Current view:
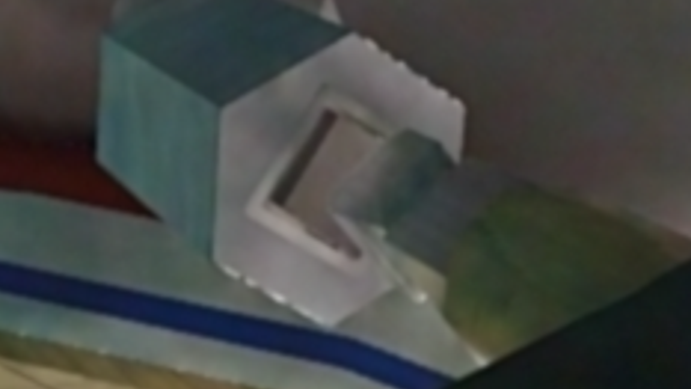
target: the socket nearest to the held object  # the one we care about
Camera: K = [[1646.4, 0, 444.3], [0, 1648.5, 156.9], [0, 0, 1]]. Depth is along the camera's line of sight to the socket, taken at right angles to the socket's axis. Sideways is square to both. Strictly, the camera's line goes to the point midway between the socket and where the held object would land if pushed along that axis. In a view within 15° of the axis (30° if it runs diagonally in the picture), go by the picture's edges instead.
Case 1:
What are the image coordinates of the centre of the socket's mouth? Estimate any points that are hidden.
(341, 182)
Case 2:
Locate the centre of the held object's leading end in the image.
(379, 195)
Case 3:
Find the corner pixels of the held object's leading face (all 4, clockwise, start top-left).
(317, 194), (387, 129), (439, 196), (372, 261)
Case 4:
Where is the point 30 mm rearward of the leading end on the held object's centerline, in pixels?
(554, 291)
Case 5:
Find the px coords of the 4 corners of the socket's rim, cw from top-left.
(326, 98), (420, 158), (356, 263), (259, 207)
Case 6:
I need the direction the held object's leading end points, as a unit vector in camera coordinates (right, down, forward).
[-0.46, -0.21, 0.86]
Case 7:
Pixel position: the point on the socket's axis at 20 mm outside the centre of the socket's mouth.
(438, 242)
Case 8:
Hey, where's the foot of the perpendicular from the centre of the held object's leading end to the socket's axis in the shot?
(354, 190)
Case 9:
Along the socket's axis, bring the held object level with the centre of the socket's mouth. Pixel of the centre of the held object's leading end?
(367, 187)
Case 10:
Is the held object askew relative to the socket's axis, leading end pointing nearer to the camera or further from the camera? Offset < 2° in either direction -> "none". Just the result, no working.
none
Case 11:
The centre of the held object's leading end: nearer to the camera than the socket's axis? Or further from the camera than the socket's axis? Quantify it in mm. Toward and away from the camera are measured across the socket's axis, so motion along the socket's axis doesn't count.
Further, 2.5 mm
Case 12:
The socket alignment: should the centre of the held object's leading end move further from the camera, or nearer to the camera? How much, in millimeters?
Nearer, 2.5 mm
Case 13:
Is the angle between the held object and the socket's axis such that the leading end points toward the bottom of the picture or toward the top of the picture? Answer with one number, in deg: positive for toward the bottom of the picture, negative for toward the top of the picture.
1
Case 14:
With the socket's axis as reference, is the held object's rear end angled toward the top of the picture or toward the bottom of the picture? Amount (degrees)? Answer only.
Up, 1°
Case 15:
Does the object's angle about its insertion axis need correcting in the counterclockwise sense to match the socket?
Yes.
